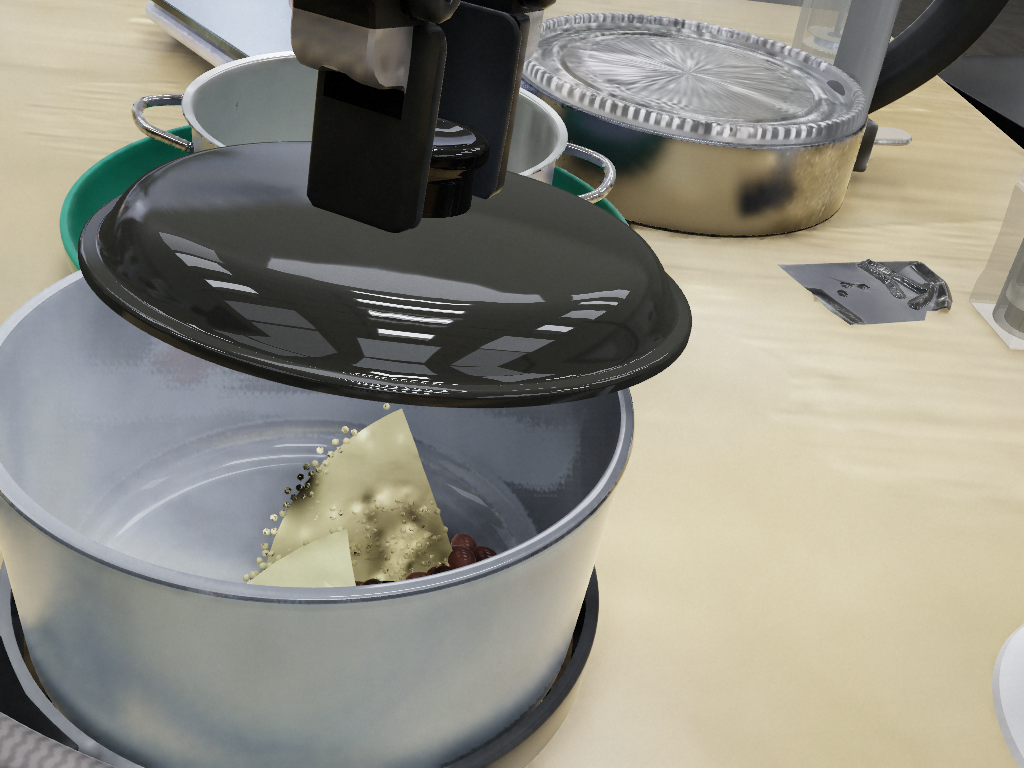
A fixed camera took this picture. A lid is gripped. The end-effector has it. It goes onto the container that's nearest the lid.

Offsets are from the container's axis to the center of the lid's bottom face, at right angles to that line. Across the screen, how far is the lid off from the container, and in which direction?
14.3 mm to the right
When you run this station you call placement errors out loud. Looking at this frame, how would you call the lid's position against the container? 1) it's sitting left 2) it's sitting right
2
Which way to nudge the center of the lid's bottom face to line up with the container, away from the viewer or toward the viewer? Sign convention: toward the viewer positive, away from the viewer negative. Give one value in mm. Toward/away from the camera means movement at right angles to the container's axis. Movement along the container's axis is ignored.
21.7
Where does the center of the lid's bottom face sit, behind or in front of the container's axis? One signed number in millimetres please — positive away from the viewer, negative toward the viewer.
21.7
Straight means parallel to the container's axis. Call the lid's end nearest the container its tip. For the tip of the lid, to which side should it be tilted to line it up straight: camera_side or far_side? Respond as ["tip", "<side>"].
["tip", "far_side"]
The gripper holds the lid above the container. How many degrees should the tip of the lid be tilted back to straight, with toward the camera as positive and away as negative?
-7°
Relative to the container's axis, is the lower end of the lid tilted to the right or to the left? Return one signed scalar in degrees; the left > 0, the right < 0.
3
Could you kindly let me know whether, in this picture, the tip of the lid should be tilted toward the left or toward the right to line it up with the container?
The tip should be tilted toward the right.
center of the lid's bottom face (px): (397, 266)
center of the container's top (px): (319, 369)
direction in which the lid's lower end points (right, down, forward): [-0.16, 0.89, 0.43]
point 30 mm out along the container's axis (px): (323, 228)
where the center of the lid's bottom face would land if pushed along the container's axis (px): (393, 317)
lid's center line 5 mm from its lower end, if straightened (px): (399, 244)
